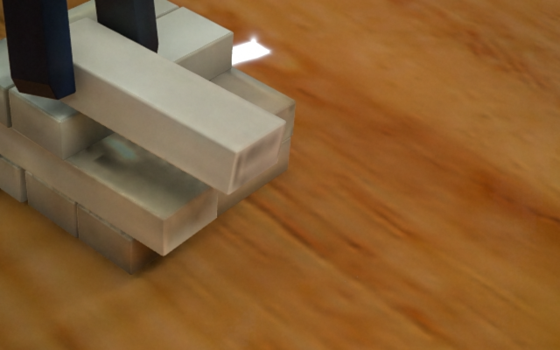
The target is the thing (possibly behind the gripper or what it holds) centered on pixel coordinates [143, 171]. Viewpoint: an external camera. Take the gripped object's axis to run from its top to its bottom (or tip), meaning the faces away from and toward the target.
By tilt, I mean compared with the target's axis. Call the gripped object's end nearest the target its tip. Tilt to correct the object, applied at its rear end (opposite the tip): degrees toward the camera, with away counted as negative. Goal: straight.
3°

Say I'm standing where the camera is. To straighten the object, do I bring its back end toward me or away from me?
Toward

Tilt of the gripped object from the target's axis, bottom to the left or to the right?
left

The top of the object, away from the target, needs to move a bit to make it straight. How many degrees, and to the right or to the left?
7° to the left

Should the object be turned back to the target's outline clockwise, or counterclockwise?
clockwise

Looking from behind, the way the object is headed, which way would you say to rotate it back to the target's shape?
Clockwise.

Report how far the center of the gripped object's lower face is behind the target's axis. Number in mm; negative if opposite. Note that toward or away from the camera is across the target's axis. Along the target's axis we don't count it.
1

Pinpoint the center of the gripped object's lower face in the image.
[149, 122]

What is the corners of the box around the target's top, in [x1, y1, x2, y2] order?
[65, 126, 220, 220]

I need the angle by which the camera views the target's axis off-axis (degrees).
52 deg

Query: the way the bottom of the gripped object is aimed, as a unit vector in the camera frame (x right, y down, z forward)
[-0.18, 0.81, 0.55]

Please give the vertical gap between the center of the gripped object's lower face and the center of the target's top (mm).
17 mm

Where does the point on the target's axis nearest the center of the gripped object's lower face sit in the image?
[142, 123]

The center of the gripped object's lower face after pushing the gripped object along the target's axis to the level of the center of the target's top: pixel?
[150, 169]
